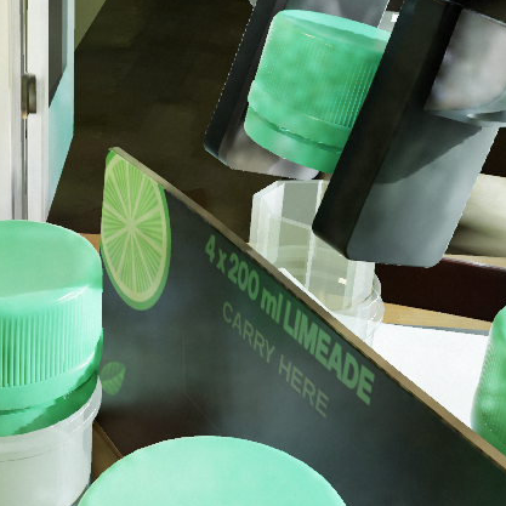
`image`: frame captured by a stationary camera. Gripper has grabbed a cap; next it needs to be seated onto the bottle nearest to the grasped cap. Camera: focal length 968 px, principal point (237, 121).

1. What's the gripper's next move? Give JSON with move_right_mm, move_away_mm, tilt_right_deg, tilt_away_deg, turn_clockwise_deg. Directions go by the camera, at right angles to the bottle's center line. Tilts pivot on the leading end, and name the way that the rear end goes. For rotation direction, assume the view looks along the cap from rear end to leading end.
{"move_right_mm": 0.2, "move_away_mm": 4.1, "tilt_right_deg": -10, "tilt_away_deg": -4, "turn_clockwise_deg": 0}
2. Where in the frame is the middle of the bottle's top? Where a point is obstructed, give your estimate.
(317, 203)
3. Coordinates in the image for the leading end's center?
(321, 147)
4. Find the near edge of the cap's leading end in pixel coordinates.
(320, 172)
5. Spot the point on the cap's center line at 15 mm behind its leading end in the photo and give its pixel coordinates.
(349, 54)
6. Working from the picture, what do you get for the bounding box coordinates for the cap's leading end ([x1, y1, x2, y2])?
[243, 116, 400, 181]
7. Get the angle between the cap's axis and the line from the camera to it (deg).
74 deg
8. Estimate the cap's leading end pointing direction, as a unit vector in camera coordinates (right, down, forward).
[-0.26, 0.93, 0.27]
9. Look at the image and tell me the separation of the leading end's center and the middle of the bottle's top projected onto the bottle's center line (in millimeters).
11 mm
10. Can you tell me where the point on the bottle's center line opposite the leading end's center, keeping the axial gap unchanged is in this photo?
(324, 138)
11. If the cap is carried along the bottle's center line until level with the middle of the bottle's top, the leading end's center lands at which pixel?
(314, 213)
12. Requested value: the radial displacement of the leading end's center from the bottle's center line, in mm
4 mm
